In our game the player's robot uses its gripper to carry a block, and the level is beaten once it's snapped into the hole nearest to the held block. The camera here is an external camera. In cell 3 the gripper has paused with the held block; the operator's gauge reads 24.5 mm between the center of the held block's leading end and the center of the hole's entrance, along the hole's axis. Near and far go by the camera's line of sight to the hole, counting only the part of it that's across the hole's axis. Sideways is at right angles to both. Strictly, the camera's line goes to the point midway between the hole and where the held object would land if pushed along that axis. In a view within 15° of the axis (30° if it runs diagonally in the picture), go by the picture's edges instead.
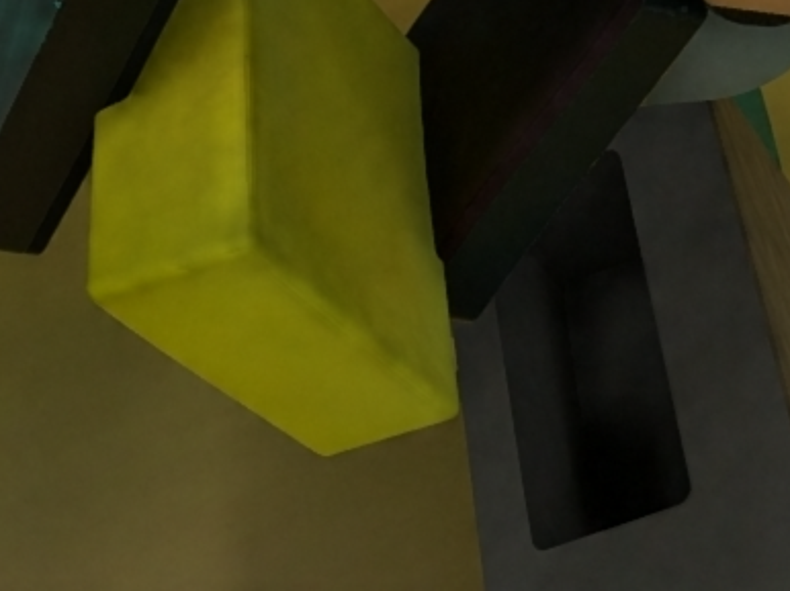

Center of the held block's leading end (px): [380, 250]
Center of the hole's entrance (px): [577, 335]
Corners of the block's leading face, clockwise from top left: [306, 104], [432, 55], [469, 423], [321, 474]
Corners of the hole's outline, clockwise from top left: [480, 198], [617, 142], [693, 498], [532, 558]
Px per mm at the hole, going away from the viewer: 9.7
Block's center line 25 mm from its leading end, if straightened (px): [202, 73]
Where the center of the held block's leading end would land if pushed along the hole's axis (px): [519, 388]
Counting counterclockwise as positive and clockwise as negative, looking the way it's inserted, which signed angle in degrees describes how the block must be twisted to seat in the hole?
2°
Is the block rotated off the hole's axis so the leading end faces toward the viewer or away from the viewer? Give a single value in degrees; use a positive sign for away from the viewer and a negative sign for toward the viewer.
2
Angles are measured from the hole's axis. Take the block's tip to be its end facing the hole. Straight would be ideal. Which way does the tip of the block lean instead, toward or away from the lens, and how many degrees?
Away from the lens, 2°
